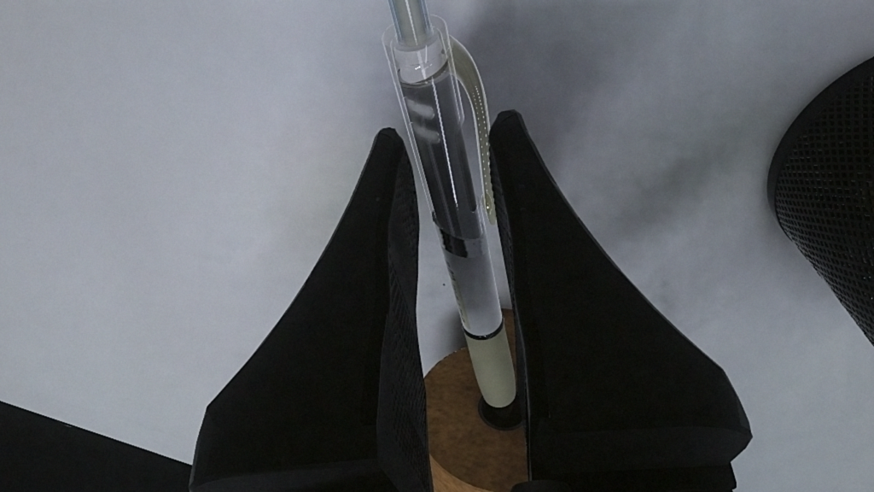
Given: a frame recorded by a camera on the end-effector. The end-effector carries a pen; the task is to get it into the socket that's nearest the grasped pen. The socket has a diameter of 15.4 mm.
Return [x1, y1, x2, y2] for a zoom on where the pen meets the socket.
[430, 300, 580, 450]
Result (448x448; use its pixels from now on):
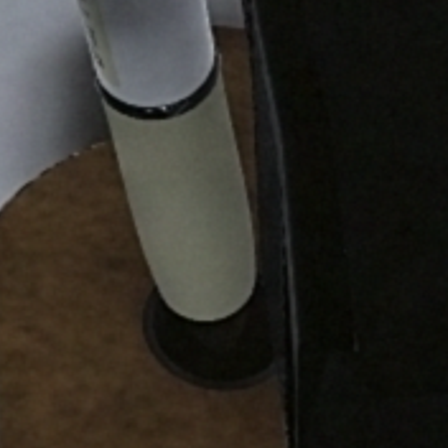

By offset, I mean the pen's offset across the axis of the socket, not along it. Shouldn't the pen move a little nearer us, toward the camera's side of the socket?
No

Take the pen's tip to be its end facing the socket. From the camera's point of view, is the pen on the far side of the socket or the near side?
The near side

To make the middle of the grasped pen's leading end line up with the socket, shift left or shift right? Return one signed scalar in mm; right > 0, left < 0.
-0.4

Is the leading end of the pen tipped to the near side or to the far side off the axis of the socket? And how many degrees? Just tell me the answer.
far side, 11°

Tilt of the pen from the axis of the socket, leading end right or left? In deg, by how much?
right, 9°

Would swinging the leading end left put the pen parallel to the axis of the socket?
yes
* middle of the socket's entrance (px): [219, 324]
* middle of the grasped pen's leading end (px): [221, 338]
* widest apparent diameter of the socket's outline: 134 px
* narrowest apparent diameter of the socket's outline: 109 px
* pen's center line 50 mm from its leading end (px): [162, 91]
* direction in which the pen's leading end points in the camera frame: [0.19, 0.67, 0.71]
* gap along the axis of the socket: 1.1 mm
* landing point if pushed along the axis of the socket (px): [220, 344]
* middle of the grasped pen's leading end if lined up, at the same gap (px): [219, 318]
